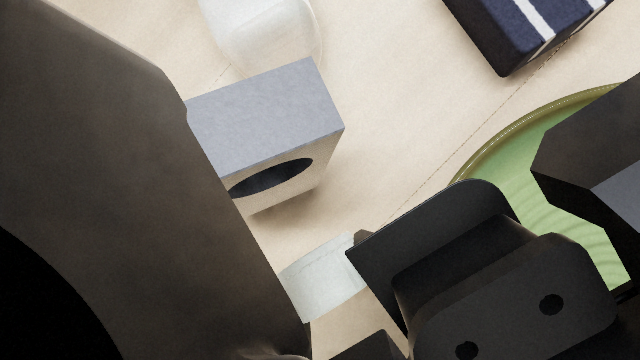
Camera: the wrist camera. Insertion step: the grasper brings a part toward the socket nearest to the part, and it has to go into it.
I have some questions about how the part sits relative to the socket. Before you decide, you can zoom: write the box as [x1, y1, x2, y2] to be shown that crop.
[140, 90, 370, 320]
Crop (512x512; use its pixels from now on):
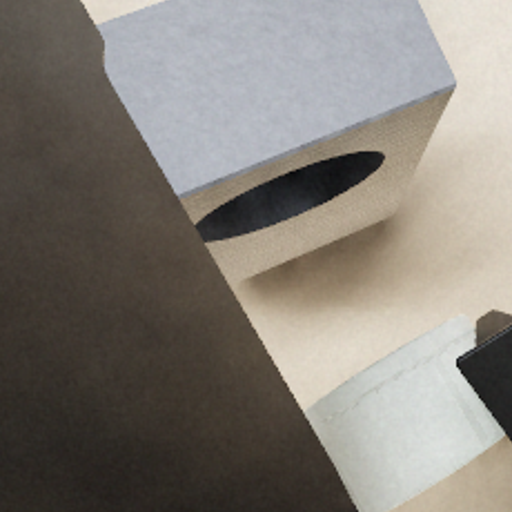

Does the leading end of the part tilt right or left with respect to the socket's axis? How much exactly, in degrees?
7° left

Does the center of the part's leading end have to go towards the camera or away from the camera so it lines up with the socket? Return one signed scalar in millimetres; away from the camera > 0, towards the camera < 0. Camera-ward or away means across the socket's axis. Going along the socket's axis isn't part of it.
1

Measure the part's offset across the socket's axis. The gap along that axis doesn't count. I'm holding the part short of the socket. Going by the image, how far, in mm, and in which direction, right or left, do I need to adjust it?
3 mm, left

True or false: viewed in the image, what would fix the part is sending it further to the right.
False

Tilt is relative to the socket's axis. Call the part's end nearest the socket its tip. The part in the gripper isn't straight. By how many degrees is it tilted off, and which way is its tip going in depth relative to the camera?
6°, tip away from the camera

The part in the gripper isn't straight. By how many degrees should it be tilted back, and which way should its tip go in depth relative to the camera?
6°, tip toward the camera

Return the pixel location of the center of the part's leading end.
(383, 364)

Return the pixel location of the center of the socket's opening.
(289, 198)

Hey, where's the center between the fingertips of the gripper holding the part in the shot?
(415, 394)

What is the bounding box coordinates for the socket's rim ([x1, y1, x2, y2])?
[189, 151, 384, 242]

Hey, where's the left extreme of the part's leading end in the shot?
(299, 416)

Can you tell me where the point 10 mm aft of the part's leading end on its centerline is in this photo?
(414, 417)

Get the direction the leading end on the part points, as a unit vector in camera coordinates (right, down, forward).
[-0.52, -0.82, 0.23]

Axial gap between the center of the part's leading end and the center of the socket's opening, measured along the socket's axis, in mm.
33 mm

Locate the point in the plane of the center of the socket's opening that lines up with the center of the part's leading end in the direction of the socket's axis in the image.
(307, 190)
